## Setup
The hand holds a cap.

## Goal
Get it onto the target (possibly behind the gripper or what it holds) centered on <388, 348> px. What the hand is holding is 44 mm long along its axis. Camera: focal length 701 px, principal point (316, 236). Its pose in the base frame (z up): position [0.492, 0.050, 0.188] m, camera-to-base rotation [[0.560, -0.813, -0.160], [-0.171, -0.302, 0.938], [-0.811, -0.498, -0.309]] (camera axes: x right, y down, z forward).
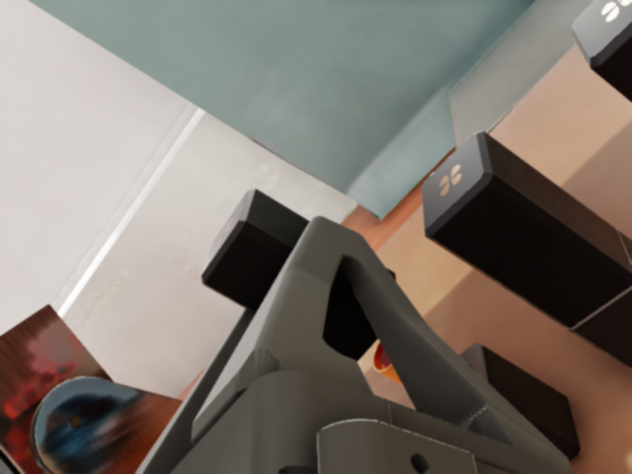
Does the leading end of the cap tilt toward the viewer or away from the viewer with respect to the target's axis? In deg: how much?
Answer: 5° toward
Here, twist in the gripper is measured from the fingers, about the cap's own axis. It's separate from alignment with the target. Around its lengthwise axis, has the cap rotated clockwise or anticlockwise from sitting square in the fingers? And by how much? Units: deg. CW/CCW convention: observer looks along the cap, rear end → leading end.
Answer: 8° anticlockwise
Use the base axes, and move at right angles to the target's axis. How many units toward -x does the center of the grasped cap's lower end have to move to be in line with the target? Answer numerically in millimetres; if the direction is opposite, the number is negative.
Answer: 4
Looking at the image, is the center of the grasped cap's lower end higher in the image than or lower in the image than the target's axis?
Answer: Higher
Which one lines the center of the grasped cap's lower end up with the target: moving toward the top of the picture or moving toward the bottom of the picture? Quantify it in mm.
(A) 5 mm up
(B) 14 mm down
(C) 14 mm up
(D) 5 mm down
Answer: D
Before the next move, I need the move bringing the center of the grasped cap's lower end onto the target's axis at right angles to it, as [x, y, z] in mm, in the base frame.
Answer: [-4.3, -1.2, 0.0]
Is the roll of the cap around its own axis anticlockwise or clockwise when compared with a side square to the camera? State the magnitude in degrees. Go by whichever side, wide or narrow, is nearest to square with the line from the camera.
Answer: 30° clockwise
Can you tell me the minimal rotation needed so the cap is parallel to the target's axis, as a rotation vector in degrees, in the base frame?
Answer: [5, 1, 0]
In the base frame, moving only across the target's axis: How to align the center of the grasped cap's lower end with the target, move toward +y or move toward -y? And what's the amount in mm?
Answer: 1 mm -y
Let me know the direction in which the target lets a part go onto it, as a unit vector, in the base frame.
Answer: [0.00, 0.00, -1.00]
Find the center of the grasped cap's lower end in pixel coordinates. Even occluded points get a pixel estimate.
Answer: (372, 319)
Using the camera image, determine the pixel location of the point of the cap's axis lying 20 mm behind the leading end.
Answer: (307, 280)
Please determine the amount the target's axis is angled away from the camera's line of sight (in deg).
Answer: 62
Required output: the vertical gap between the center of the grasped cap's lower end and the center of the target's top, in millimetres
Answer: 8
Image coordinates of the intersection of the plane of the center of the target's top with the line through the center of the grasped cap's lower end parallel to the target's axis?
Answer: (396, 333)
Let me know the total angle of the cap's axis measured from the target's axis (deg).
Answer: 5
